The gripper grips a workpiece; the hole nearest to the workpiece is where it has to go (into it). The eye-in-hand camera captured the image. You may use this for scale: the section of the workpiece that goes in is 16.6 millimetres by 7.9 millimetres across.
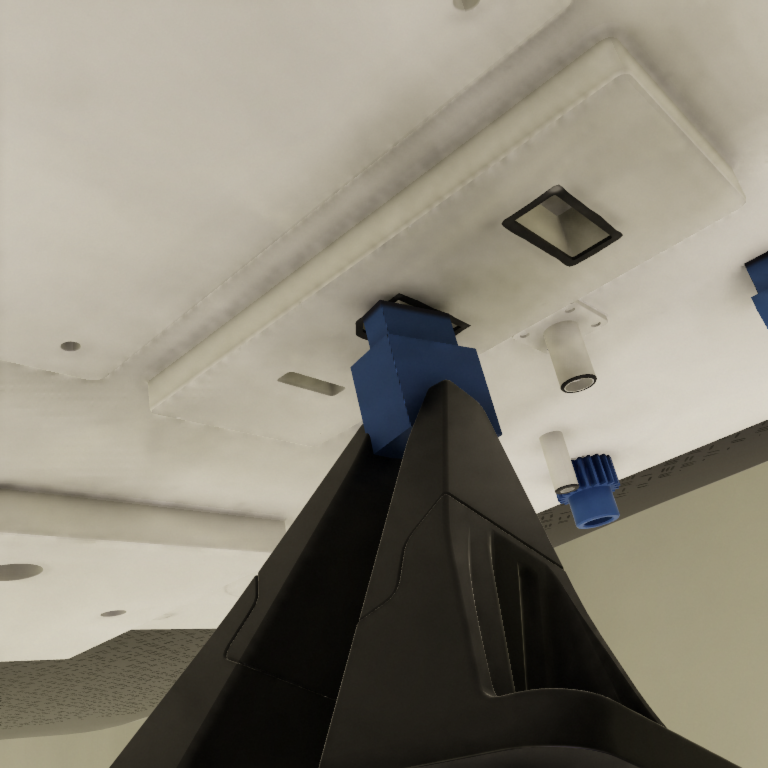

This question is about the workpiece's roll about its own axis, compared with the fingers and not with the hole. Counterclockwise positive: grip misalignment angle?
+13.0°
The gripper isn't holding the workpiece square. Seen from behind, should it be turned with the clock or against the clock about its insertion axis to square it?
It should be turned with the clock.
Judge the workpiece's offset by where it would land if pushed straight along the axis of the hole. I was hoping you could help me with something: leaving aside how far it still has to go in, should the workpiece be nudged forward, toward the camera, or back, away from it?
back
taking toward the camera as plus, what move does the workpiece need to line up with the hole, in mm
-7.9 mm
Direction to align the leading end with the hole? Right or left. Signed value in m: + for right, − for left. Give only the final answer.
0.0006
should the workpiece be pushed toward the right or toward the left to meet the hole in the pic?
toward the right
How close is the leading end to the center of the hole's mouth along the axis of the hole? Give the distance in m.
0.0020 m
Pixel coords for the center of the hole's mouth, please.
[409, 327]
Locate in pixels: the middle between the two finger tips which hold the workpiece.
[422, 407]
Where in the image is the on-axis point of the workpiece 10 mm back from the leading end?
[415, 363]
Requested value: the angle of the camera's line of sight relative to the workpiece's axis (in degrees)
60.0
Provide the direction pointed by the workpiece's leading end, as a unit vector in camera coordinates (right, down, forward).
[-0.22, -0.87, 0.44]
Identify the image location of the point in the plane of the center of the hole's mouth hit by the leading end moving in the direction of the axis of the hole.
[401, 309]
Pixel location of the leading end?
[403, 318]
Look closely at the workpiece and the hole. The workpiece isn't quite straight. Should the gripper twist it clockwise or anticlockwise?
clockwise
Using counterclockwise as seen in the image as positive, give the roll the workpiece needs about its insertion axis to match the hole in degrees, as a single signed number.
-12.4
